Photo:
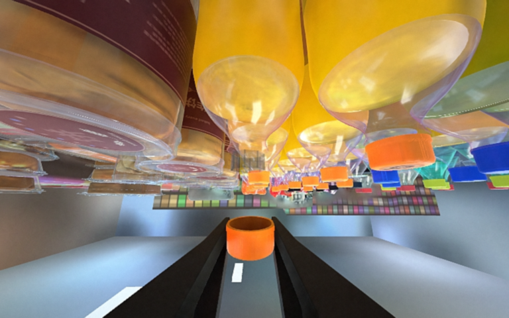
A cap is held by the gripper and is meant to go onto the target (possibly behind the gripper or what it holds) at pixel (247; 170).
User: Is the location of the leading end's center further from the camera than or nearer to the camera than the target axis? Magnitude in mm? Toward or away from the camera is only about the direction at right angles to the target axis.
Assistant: Hard to tell from this view: probably between 15 mm nearer and 4 mm further. A closer look or another angle would help.
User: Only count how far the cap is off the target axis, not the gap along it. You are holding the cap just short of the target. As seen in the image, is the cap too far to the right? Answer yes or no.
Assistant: Yes
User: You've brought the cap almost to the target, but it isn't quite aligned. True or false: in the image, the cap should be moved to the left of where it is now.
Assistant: True
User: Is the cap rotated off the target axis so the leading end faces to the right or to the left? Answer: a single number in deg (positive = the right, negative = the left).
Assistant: -0.9
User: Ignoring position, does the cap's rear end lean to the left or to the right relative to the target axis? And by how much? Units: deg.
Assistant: right, 0.9 degrees
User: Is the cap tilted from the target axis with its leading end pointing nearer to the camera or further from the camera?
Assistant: nearer
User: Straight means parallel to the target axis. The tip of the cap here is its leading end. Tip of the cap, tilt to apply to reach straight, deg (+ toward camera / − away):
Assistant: -8.0°
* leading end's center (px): (250, 222)
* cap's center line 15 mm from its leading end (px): (250, 246)
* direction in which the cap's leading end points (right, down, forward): [0.00, -0.99, 0.11]
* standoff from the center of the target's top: 36 mm
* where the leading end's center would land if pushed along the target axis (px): (251, 168)
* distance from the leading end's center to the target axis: 8 mm
